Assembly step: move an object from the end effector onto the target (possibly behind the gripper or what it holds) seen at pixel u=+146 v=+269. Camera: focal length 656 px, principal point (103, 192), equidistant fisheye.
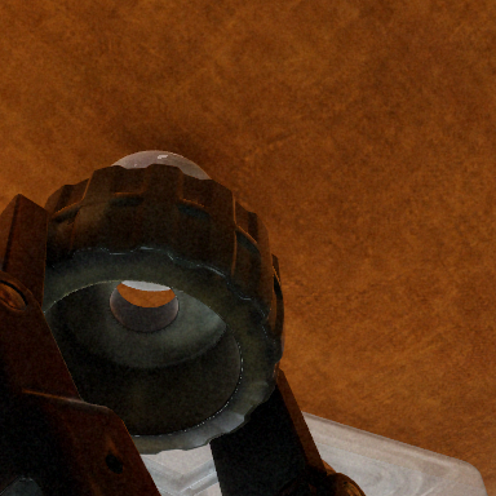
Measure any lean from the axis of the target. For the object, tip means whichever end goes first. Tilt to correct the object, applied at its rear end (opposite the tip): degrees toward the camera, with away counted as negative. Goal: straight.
-10°

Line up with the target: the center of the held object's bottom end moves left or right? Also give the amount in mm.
left, 0.6 mm

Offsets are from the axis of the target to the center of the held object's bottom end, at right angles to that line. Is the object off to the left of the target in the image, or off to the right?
It's off to the right.

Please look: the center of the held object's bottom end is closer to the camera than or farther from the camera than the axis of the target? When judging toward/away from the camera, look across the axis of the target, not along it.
closer

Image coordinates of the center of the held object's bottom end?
(147, 279)

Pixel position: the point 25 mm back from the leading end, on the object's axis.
(136, 351)

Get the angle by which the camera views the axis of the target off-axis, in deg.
45 degrees

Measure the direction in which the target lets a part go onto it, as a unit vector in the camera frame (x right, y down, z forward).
[0.16, -0.62, 0.77]

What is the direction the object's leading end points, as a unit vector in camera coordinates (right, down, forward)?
[0.14, -0.47, 0.87]

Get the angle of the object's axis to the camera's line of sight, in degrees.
36 degrees

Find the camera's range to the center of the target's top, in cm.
15.9 cm

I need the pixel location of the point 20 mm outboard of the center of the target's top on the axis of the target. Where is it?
(136, 333)

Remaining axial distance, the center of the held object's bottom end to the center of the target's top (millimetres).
5.9 mm

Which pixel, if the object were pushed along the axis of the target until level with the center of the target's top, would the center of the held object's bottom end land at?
(150, 261)

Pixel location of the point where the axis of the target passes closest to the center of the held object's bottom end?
(143, 287)

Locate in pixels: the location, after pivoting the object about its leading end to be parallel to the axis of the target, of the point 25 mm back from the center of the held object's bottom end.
(134, 365)

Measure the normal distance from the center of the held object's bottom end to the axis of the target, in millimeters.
2.8 mm
